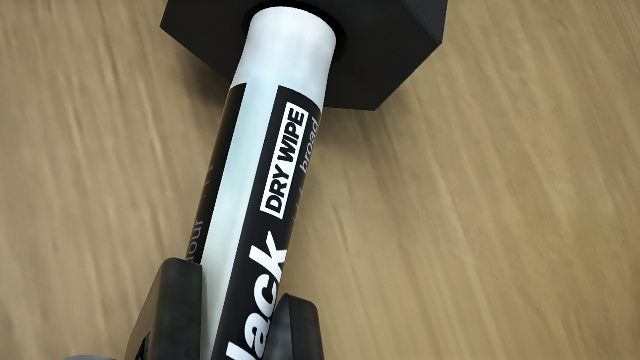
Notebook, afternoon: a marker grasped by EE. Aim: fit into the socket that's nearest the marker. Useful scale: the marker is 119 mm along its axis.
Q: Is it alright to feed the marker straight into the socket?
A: Not yet. Swing the marker's rear end 5° towards the camera, pivoting on its leading end. Move the marker 6.4 mm away from the camera. Then push it straight in.
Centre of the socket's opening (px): (294, 36)
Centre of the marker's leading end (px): (293, 31)
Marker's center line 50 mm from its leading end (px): (237, 255)
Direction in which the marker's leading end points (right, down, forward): [0.20, -0.91, 0.37]
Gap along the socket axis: 3.7 mm
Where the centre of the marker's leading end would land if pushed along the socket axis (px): (297, 18)
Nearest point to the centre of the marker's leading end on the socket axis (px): (290, 49)
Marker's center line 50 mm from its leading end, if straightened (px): (238, 248)
